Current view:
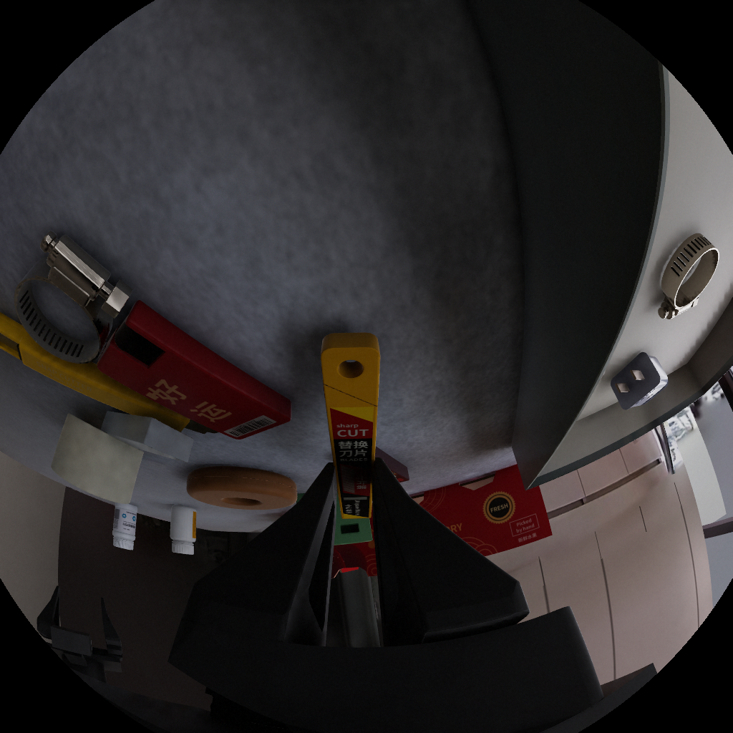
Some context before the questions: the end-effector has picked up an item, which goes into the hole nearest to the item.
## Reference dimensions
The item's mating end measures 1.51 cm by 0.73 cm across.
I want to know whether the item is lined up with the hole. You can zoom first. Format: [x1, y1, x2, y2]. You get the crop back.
[300, 450, 400, 550]
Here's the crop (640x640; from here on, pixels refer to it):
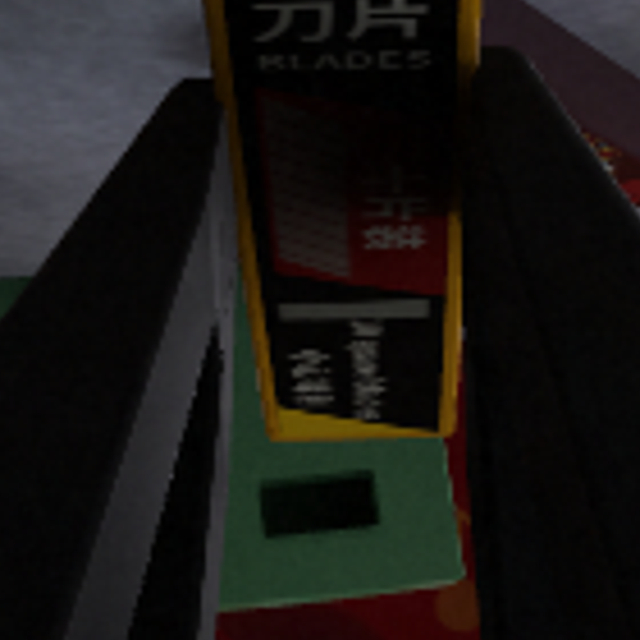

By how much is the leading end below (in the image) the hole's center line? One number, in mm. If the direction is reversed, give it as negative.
0.7

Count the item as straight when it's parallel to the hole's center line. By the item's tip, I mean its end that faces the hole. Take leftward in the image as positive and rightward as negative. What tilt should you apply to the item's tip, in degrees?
4°

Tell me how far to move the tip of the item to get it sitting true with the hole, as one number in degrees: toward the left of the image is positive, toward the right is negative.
4°

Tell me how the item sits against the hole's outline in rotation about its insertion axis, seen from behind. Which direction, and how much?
Clockwise, 6 degrees

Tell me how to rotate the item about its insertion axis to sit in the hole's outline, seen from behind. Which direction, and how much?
Counterclockwise, 6 degrees

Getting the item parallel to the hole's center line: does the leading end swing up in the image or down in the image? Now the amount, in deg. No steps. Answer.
15 degrees up

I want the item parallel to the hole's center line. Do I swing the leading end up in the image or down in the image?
Up
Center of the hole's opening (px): [319, 503]
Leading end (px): [359, 401]
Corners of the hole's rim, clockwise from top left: [257, 481], [373, 468], [381, 525], [264, 537]
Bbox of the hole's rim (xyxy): [257, 468, 381, 537]
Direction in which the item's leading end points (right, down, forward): [-0.01, 0.79, 0.62]

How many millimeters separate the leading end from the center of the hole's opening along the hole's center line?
Hard to tell from nearly end-on: probably 100 to 127 mm. A side view would help.
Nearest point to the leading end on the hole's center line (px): [358, 393]
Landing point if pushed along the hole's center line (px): [319, 508]
